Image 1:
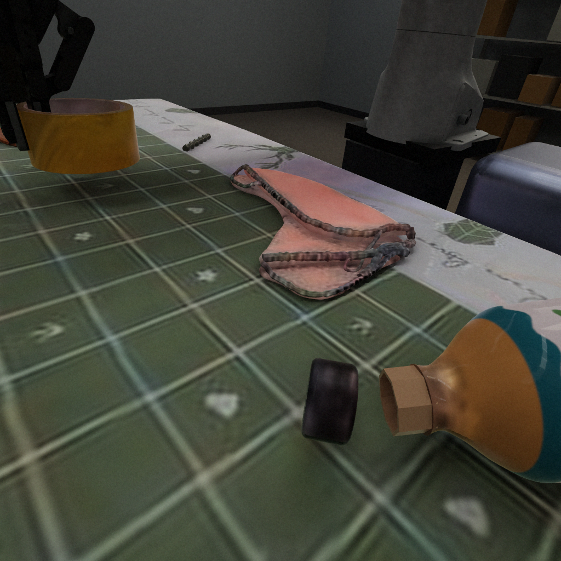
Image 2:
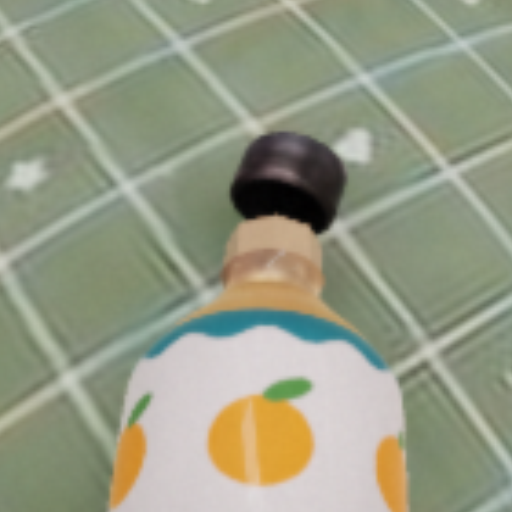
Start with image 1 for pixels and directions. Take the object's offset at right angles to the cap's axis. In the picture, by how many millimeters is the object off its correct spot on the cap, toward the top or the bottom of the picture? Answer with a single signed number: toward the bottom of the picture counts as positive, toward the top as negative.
-3.1 mm
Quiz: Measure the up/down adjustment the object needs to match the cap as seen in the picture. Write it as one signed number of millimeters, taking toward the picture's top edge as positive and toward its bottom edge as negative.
-3.1 mm
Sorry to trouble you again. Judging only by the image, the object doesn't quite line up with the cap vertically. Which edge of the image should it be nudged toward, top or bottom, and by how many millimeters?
Bottom, 3.1 mm
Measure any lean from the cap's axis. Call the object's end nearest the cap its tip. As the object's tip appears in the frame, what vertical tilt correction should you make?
Tip tilted up
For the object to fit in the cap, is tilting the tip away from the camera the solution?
Yes
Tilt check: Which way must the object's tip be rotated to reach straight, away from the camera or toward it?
The tip must be rotated 2° away from the camera.
